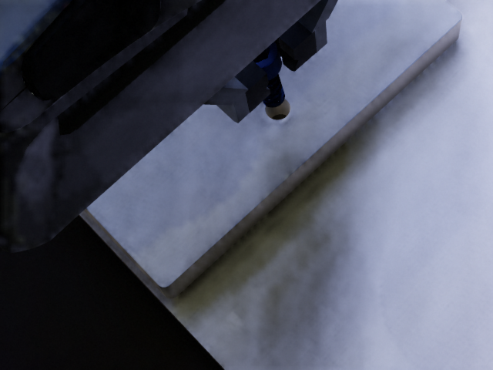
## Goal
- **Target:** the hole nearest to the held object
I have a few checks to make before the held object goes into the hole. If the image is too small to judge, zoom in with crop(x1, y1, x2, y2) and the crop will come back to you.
crop(200, 10, 340, 150)
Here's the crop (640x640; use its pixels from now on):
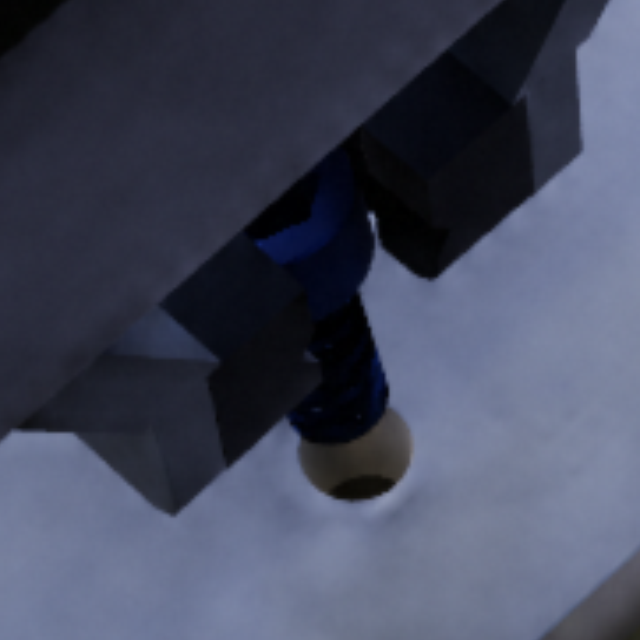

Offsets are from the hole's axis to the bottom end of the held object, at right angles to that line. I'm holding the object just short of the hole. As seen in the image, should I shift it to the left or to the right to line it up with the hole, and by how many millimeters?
To the right, 0.7 mm

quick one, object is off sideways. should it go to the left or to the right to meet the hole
to the right

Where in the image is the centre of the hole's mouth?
(355, 449)

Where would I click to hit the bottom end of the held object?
(338, 402)

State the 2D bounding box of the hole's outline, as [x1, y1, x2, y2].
[299, 399, 411, 499]

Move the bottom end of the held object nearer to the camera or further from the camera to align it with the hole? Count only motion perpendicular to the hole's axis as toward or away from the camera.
Further

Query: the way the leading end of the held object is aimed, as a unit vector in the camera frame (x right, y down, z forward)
[0.20, 0.46, 0.87]

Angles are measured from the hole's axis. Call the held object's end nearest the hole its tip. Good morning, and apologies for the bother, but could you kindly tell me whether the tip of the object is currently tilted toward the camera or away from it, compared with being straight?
Toward

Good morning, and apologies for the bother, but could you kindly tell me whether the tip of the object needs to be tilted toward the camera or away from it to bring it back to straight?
Away

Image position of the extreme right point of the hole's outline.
(411, 439)

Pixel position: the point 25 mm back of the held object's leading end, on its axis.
(277, 218)

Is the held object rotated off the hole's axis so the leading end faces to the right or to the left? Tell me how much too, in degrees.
Right, 5 degrees

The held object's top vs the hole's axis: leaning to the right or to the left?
Left

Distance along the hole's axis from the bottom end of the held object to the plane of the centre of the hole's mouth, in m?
0.0153 m
